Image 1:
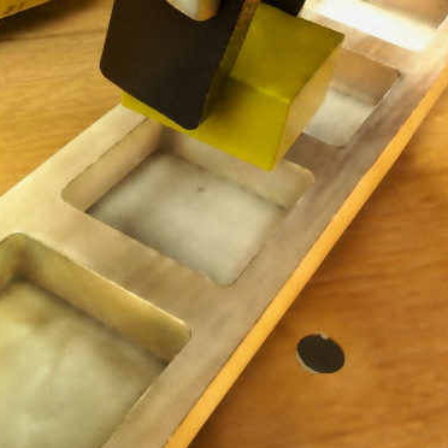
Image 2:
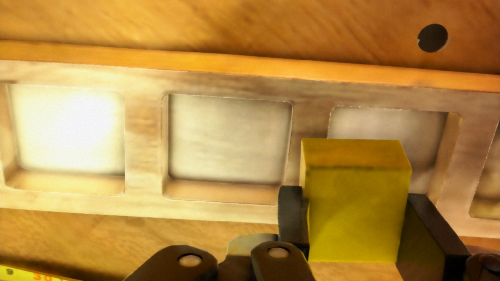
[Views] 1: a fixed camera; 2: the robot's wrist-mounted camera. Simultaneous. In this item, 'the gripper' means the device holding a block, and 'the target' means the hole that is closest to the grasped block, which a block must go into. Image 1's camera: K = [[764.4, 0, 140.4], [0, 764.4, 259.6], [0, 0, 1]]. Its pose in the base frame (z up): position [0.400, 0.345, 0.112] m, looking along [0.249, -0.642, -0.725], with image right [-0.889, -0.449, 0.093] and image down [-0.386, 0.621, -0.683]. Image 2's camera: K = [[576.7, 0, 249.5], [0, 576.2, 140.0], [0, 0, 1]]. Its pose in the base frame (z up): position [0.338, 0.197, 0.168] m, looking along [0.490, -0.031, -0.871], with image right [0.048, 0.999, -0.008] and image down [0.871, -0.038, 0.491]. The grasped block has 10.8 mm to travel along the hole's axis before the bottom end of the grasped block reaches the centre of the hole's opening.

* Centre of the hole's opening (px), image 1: [191, 185]
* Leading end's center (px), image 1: [225, 104]
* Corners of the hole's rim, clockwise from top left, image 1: [53, 196], [163, 103], [320, 175], [228, 290]
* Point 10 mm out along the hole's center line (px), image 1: [199, 145]
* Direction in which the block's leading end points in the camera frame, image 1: [-0.12, 0.67, 0.73]
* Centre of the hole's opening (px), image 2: [385, 163]
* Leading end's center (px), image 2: [345, 185]
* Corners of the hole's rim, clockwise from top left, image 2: [331, 104], [462, 112], [434, 215], [316, 209]
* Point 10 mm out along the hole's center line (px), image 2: [392, 180]
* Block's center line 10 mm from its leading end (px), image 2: [350, 204]
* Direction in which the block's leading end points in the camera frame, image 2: [0.01, -0.47, 0.88]
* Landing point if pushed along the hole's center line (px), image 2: [341, 166]
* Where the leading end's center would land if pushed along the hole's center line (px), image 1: [216, 147]
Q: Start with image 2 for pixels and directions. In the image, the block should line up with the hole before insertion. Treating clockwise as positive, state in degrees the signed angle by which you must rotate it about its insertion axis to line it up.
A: +3.4°
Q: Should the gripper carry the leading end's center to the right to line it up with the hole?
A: Yes
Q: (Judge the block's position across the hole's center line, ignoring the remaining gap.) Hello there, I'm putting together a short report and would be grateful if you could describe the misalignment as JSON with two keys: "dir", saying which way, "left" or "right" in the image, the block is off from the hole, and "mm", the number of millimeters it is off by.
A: {"dir": "left", "mm": 13.5}
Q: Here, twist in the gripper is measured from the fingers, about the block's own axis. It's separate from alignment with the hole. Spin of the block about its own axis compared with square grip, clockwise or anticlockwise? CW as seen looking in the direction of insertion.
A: Anticlockwise
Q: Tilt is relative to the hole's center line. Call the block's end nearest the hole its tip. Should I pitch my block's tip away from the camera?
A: No.
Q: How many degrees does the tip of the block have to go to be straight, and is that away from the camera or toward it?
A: 1.5°, toward the camera
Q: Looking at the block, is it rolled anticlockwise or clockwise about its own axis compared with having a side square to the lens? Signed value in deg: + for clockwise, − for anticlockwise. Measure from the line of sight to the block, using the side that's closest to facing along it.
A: 16.6
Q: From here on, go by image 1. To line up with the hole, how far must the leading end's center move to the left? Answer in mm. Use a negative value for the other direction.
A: 3.3
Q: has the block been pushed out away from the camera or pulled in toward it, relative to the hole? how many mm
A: pushed out away from the camera, 13.5 mm
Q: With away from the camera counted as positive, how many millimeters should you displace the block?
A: -13.5 mm
